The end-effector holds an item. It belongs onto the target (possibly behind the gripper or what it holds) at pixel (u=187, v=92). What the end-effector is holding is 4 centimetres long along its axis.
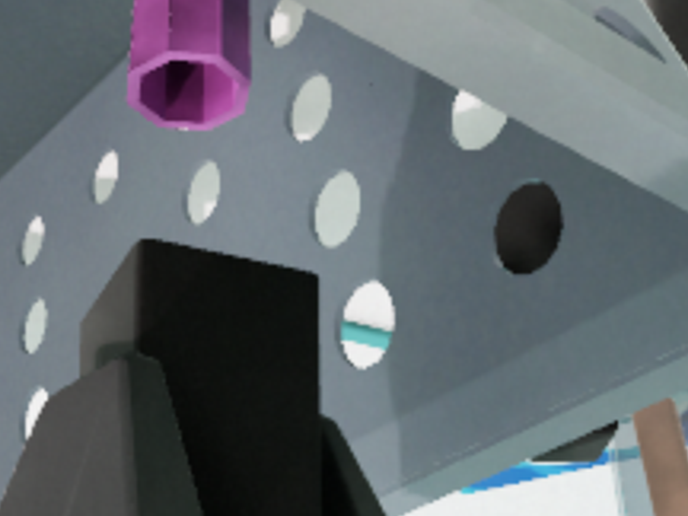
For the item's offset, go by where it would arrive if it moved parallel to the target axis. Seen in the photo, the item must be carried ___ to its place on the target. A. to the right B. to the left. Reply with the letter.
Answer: B
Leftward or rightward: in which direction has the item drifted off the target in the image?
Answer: Rightward
